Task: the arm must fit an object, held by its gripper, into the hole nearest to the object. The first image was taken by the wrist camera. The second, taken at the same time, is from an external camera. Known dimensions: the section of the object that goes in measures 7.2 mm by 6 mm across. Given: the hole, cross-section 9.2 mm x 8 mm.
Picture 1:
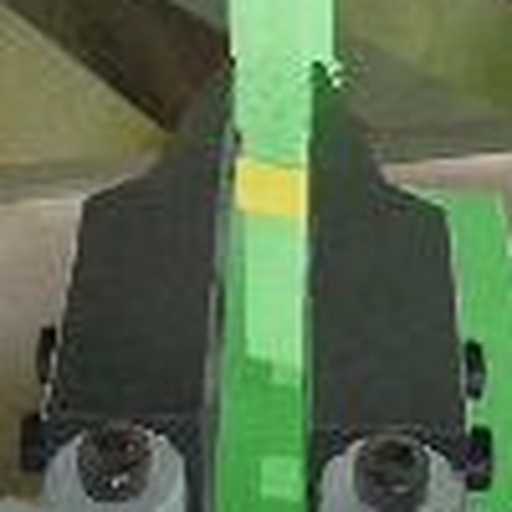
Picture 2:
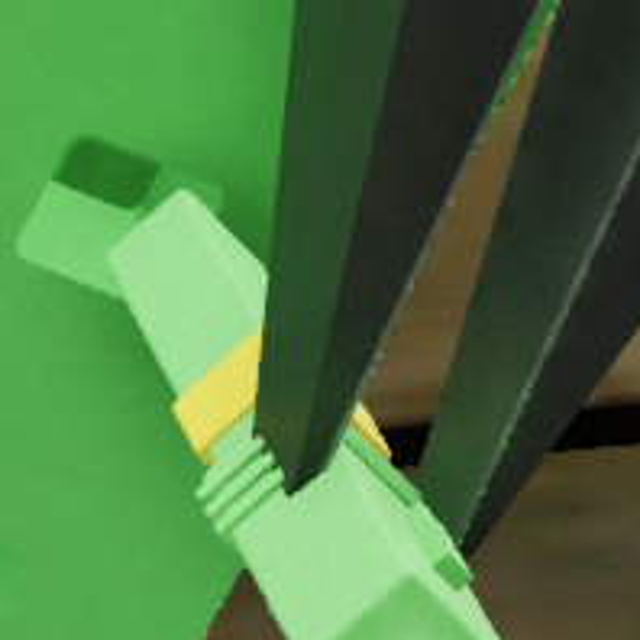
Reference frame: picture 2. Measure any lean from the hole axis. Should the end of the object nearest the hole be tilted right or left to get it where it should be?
right

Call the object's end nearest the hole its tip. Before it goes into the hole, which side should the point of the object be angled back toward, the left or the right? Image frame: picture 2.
It should be angled back toward the right.

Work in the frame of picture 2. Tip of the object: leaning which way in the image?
Left

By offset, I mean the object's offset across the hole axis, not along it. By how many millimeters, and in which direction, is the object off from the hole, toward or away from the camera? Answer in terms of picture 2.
2.0 mm away from the camera

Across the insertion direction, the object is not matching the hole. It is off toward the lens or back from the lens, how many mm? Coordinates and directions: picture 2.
Back from the lens, 2.0 mm.

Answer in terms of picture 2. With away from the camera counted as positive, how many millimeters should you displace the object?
-2.0 mm

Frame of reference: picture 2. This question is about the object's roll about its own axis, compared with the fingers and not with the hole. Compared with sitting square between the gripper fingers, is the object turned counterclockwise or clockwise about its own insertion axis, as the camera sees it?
Clockwise

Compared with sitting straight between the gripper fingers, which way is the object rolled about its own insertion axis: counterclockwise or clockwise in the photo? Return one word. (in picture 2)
clockwise

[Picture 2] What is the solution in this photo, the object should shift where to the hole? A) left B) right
A

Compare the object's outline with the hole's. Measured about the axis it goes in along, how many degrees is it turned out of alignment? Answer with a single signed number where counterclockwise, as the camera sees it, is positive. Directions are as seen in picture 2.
-23 degrees

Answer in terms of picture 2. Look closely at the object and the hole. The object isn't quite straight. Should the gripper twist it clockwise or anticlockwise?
anticlockwise
